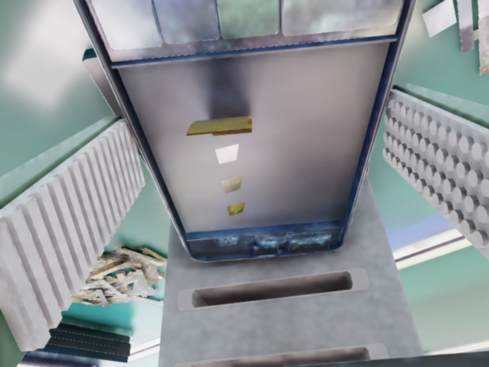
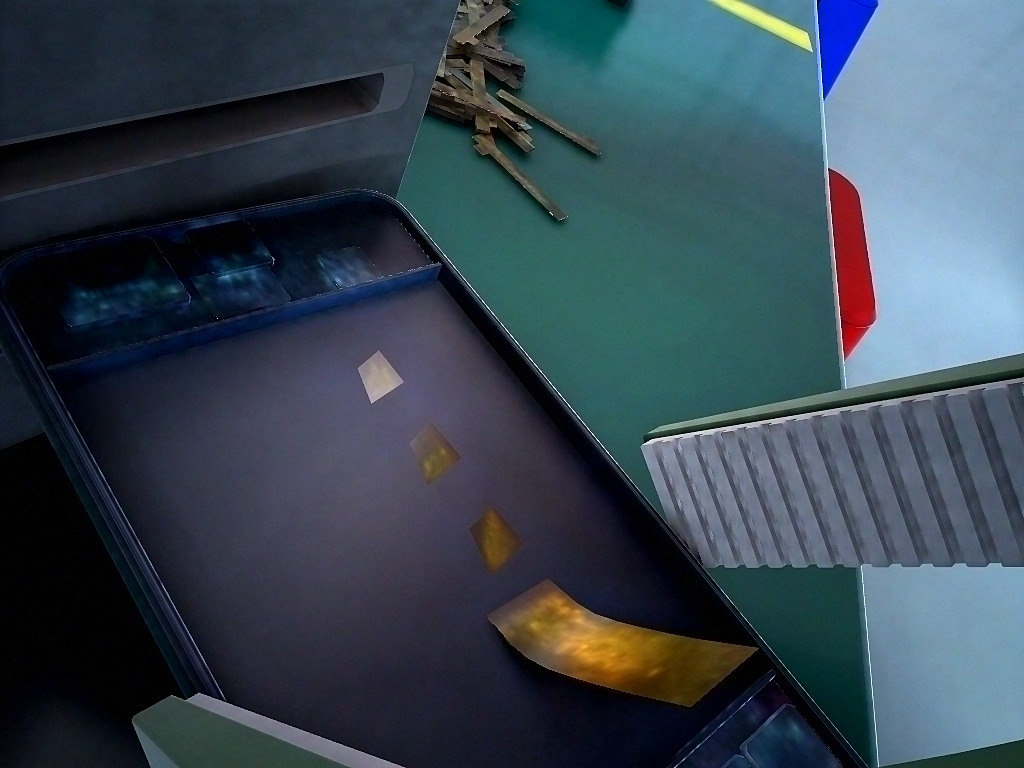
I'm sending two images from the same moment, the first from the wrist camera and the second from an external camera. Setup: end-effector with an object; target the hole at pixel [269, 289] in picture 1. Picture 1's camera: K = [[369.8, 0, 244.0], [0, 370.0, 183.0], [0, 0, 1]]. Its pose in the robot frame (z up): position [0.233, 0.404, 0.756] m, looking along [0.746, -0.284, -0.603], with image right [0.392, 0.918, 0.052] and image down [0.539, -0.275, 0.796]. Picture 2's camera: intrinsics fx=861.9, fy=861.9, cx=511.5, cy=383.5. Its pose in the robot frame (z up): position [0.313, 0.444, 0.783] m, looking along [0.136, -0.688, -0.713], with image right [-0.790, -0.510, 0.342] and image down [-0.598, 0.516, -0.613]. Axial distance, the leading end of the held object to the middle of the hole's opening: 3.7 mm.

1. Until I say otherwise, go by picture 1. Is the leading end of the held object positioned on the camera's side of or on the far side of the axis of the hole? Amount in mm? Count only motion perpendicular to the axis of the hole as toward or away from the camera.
far side, 17.4 mm
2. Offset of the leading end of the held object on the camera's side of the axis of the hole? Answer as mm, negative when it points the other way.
-17.4
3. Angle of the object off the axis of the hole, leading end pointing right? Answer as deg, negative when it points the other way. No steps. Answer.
-6.7
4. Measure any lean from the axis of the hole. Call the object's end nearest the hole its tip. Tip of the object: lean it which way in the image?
Right
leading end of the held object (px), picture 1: (265, 251)
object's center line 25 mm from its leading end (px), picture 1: (264, 226)
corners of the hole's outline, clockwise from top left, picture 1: (192, 290), (349, 270), (353, 289), (191, 308)
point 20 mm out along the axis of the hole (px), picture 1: (263, 273)
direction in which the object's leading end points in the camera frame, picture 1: [0.08, 0.59, 0.80]
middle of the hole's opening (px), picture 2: (203, 129)
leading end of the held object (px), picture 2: (205, 226)
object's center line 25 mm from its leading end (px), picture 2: (274, 326)
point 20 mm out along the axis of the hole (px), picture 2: (276, 207)
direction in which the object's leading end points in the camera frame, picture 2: [-0.59, -0.73, 0.35]
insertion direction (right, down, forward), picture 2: [-0.67, -0.69, 0.27]
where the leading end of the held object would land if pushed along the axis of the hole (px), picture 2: (193, 212)
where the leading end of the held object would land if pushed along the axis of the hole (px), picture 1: (266, 255)
